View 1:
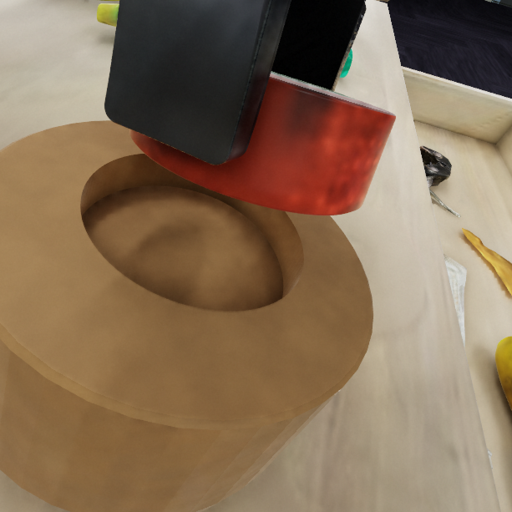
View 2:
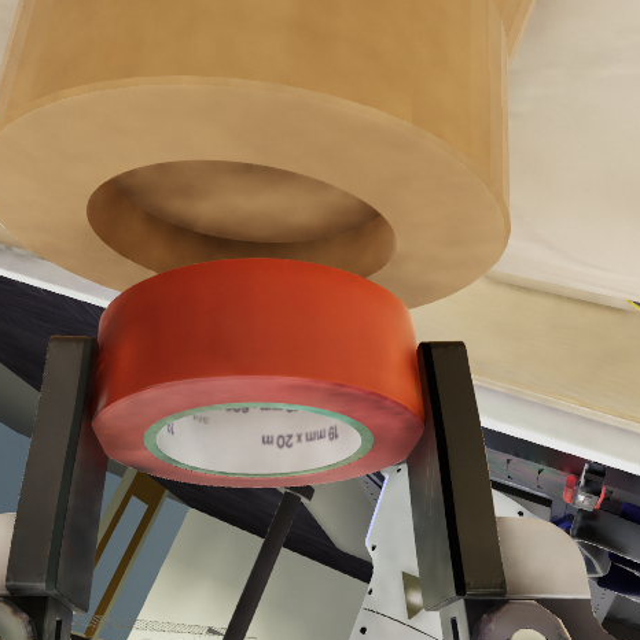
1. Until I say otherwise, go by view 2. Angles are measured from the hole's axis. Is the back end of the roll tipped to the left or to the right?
right
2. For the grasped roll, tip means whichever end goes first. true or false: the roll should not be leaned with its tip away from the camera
true
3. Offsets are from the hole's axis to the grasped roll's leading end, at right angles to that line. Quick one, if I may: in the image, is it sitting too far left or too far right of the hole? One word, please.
right
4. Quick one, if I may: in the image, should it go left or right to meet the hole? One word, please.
left
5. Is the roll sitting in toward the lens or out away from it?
out
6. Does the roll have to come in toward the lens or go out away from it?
in
